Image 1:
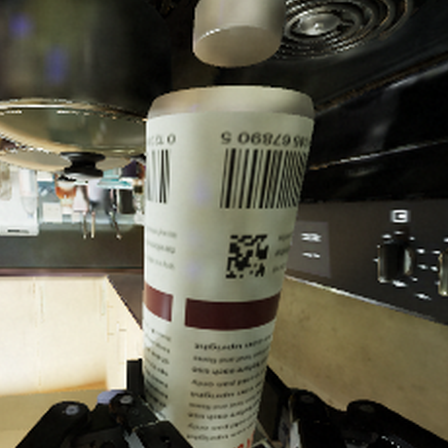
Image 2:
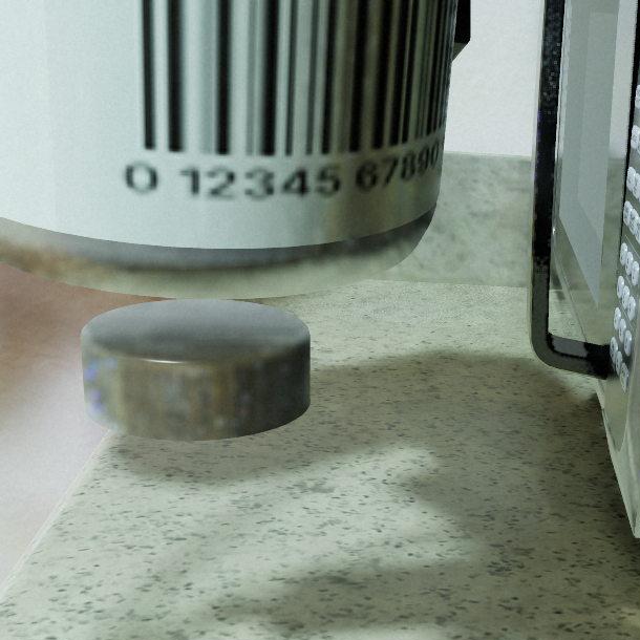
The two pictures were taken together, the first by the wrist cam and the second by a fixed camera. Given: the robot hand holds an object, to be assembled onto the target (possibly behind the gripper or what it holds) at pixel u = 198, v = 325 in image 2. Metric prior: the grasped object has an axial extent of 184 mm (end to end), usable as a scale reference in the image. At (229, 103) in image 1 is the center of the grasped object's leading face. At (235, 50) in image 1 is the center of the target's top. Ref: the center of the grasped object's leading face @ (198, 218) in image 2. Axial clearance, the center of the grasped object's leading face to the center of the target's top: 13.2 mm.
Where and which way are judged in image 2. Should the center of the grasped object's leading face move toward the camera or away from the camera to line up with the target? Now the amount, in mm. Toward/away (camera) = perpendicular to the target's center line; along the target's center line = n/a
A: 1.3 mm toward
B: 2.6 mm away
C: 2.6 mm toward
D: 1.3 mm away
B
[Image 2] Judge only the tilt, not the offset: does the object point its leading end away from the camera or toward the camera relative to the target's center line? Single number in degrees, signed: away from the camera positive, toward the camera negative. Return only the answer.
7
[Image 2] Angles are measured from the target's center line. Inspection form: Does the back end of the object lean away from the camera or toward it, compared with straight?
The back end leans 7° toward the camera.
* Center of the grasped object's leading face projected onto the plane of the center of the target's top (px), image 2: (200, 331)
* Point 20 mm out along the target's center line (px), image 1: (228, 124)
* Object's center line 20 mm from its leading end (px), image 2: (198, 34)
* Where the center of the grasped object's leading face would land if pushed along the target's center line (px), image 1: (233, 54)
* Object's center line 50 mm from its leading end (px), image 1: (213, 256)
